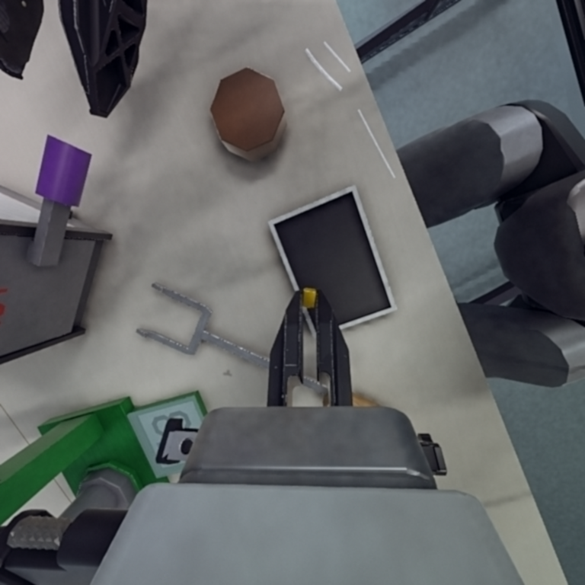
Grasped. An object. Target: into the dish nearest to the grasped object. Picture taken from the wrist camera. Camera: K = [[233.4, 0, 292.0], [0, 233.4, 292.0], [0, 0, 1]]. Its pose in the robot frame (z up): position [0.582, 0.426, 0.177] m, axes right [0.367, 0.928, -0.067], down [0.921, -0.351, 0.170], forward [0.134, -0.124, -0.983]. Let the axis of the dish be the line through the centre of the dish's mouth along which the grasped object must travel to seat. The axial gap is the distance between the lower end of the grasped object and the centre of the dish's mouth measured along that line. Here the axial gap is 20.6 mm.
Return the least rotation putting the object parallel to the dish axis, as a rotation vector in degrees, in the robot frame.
[-1, -1, 0]
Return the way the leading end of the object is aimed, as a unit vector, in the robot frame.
[-0.01, 0.02, -1.00]
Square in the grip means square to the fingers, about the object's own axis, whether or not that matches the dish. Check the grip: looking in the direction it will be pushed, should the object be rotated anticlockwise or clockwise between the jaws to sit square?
It should be rotated anticlockwise between the jaws.
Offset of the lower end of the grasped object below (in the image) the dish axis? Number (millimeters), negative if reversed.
18.2
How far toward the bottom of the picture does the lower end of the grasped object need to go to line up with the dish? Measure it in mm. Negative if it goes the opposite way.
-18.2
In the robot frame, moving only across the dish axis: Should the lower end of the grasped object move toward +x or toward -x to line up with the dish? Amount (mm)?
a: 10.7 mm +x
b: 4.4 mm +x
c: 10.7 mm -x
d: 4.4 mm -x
c
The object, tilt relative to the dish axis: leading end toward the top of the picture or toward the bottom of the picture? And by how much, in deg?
up, 1.1 degrees
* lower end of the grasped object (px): [309, 296]
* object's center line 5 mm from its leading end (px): [309, 298]
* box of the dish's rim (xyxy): [272, 190, 392, 334]
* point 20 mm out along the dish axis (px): [336, 268]
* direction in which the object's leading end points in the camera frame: [0.08, -0.19, 0.98]
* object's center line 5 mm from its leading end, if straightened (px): [309, 298]
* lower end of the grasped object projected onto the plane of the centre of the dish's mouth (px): [309, 291]
